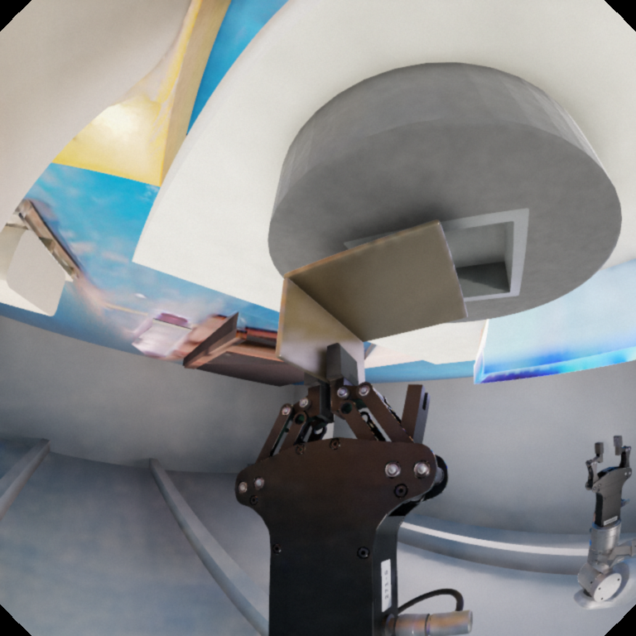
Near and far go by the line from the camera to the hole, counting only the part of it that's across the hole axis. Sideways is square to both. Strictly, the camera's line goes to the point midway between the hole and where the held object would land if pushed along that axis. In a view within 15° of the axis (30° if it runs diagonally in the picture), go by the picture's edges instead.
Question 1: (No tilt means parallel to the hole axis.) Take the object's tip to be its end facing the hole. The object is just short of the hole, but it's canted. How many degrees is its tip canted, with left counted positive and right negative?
+7°

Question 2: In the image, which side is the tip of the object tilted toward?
Left

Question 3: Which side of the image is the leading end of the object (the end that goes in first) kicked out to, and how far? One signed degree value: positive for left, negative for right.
7°

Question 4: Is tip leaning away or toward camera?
away

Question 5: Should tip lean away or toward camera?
toward

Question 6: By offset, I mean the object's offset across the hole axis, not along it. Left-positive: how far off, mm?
33.8 mm

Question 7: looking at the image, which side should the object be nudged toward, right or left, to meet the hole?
right

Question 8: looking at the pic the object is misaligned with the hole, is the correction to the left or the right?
to the right

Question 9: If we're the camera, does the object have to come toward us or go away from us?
away from us

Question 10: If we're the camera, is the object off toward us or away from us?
toward us
